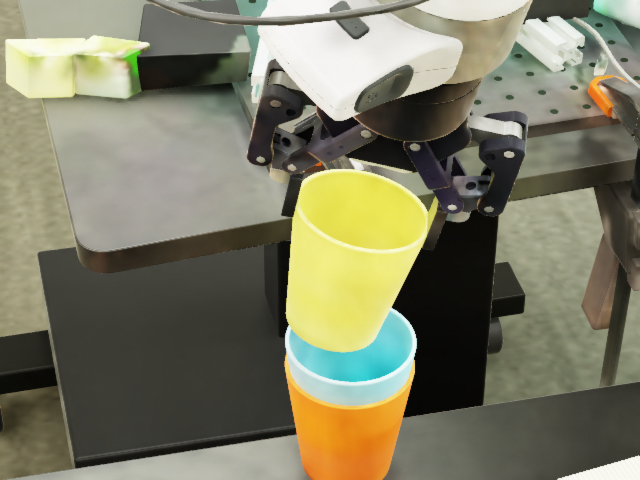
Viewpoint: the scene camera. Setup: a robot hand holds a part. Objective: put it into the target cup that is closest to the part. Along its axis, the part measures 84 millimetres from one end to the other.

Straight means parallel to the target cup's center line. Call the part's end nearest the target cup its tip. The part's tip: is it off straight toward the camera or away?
Toward, by 3°.

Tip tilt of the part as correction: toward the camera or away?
As correction, the tip should be tilted 3° away from the camera.

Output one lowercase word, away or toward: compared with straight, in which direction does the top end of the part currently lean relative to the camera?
away

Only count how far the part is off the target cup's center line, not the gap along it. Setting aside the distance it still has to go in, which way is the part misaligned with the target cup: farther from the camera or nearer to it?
Nearer

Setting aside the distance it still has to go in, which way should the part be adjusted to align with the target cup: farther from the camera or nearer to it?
Farther

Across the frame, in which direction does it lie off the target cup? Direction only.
left

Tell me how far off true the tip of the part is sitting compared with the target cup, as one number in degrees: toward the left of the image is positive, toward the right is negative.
11°

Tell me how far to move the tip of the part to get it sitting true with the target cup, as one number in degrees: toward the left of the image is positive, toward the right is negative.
-11°
